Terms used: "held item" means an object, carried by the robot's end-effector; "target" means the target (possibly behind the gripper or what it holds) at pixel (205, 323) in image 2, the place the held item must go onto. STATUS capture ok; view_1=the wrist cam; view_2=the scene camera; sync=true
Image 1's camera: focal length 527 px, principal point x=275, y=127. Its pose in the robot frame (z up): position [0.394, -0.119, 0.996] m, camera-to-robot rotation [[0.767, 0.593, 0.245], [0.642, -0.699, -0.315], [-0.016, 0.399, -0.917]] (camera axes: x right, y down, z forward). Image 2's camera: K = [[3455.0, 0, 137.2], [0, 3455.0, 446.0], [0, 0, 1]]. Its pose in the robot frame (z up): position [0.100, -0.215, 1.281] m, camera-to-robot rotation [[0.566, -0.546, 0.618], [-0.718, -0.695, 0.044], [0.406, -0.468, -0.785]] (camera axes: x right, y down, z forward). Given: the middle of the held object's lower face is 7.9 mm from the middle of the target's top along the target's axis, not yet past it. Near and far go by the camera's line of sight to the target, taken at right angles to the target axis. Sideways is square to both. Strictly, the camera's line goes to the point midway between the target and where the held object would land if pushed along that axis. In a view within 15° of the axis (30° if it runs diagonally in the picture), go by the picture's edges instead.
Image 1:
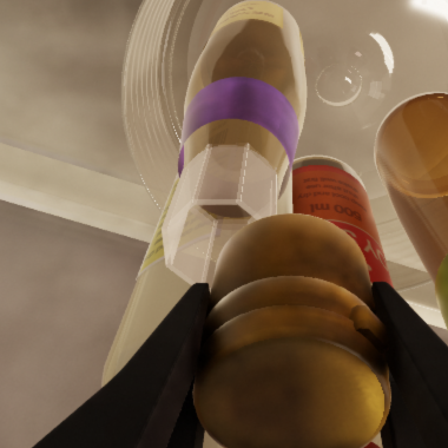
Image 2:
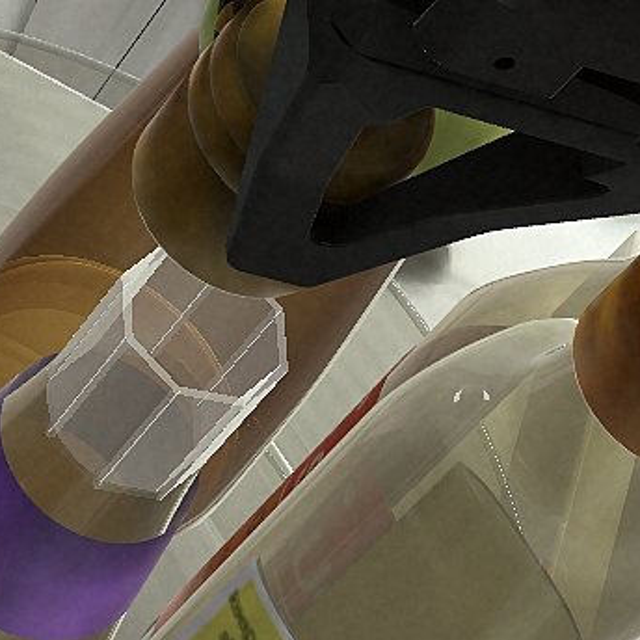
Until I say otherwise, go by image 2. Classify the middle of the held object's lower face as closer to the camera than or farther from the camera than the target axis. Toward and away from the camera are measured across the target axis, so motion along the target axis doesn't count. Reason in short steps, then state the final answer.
Image 2: leading end at x=233, y=201, target at x=205, y=323
Image 1: leading end at x=291, y=275, target at x=219, y=247
Let g be the gap along the axis, d the offset away from image 2's camera, and s the offset to the right in image 2
s ≈ -8.4 mm
In image 2 it looks 16.4 mm out along the axis: 0.65 g + 0.76 d + 0.01 s = 16.4
In image 1 it looks 17.0 mm across the axis (right is positive): 0.92 d - 0.39 s = 17.0
Solving: g = 7.9 mm, d = 14.9 mm
=> farther
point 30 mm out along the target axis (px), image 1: x=200, y=346
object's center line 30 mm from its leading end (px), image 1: x=291, y=391
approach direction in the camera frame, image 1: [0.02, -0.40, 0.92]
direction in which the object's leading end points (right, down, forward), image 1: [0.03, -0.41, 0.91]
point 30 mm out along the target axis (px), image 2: x=295, y=217
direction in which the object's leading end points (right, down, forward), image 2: [-0.41, 0.46, 0.79]
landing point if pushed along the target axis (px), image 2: x=210, y=229
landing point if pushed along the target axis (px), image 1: x=291, y=253

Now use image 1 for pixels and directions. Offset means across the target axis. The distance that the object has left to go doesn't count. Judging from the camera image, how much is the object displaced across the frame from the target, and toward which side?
17.1 mm toward the right
